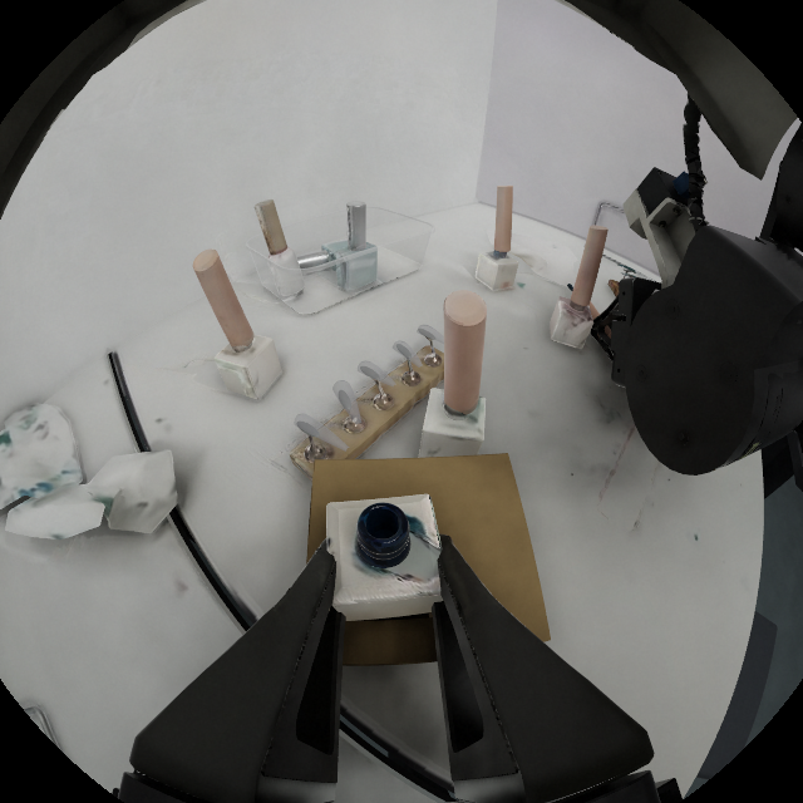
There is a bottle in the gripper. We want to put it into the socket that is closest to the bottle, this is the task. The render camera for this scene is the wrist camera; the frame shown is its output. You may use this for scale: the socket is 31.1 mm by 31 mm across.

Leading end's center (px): x=386, y=575
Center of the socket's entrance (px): x=387, y=575
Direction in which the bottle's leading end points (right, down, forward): [-0.02, 0.73, 0.69]
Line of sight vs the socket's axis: 12°
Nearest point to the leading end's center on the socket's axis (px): x=387, y=574
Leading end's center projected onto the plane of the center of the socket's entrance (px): x=386, y=576
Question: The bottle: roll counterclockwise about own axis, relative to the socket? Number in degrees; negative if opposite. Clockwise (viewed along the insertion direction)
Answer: +4
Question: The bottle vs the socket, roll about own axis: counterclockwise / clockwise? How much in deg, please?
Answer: 4° counterclockwise
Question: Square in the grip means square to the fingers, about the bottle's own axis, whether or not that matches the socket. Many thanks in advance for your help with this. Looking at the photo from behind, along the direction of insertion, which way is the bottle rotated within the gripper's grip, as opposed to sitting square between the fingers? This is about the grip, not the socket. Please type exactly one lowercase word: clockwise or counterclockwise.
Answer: counterclockwise
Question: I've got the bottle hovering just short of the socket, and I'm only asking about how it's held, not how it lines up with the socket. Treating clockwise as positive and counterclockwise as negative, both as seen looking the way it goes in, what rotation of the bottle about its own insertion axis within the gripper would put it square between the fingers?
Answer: 6°
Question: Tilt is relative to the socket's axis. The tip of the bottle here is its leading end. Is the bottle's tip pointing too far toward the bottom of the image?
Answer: Yes
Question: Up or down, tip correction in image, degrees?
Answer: Up 5°
